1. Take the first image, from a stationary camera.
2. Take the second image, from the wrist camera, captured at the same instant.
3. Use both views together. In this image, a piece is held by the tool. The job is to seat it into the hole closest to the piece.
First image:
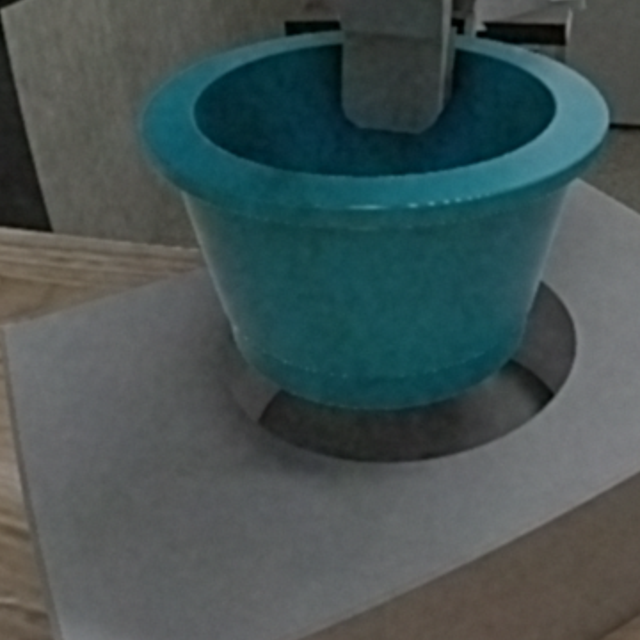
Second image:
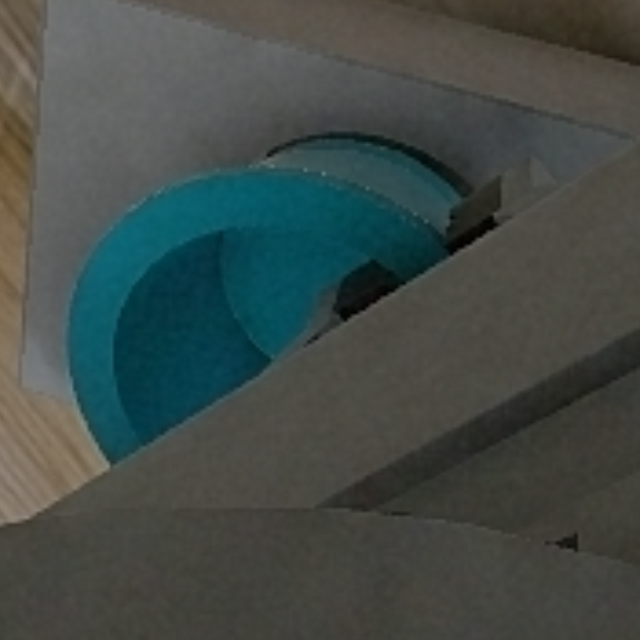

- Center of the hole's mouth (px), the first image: (399, 336)
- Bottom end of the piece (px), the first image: (378, 310)
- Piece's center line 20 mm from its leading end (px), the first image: (376, 216)
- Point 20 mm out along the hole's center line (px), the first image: (390, 243)
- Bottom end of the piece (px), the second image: (349, 274)
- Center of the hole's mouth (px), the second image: (356, 292)
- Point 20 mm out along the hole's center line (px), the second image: (325, 339)
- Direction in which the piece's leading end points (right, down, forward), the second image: [0.27, -0.43, 0.86]
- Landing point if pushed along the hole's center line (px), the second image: (354, 267)
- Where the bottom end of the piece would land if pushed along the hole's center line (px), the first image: (380, 324)
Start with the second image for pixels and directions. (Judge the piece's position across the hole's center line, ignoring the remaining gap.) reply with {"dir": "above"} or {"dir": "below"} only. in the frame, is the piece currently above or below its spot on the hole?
{"dir": "above"}
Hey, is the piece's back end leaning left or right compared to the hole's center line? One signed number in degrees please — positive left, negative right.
-2.5
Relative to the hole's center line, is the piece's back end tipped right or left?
Right
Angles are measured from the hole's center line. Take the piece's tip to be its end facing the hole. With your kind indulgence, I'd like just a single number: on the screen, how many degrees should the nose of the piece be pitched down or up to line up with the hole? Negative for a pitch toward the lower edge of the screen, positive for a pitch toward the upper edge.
-2.6°
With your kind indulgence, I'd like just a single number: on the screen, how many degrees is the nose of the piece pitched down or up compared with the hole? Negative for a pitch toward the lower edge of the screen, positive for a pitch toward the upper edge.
+2.6°
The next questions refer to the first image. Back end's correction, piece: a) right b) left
b
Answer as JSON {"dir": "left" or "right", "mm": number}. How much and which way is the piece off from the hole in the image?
{"dir": "left", "mm": 3}
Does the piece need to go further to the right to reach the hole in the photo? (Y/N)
Y
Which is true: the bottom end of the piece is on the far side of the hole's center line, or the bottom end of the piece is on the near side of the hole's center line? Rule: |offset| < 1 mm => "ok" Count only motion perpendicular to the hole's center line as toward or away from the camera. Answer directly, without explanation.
Far side
